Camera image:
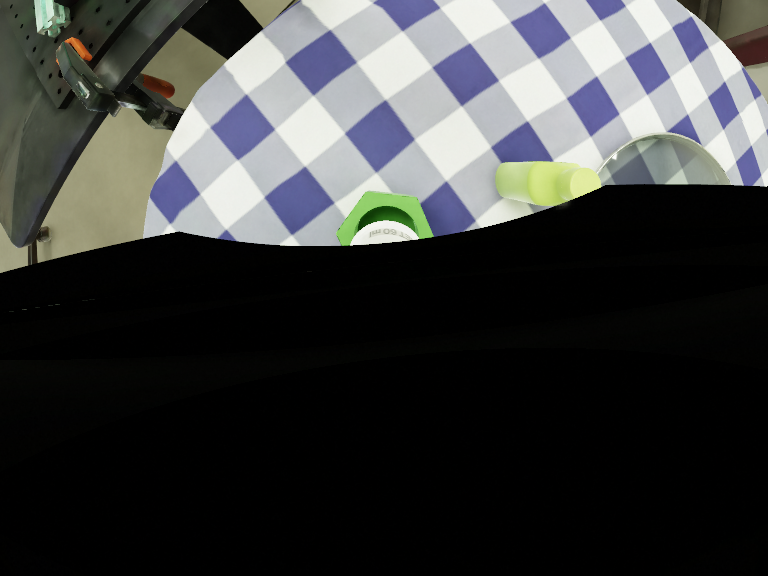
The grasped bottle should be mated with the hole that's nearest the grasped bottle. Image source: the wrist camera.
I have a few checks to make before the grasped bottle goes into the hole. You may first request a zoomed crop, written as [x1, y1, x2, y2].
[320, 170, 450, 300]
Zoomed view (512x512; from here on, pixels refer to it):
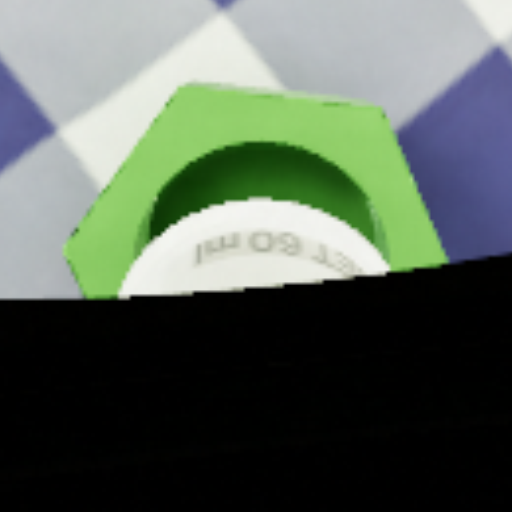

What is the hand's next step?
Tilt the grasped bottle's rear end 14° up in the image, pivoting on its leading end. Move the grasped bottle 4.8 mm up in the image. Then guide it straight in.
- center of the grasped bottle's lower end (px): [259, 338]
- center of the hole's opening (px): [261, 270]
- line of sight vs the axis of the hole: 8°
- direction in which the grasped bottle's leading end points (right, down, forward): [-0.01, -0.49, 0.87]

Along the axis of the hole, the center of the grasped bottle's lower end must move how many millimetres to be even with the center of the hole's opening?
Can't tell exactly when looking along the axis: about 21 to 48 mm. A look from the side would help.
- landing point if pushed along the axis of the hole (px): [260, 297]
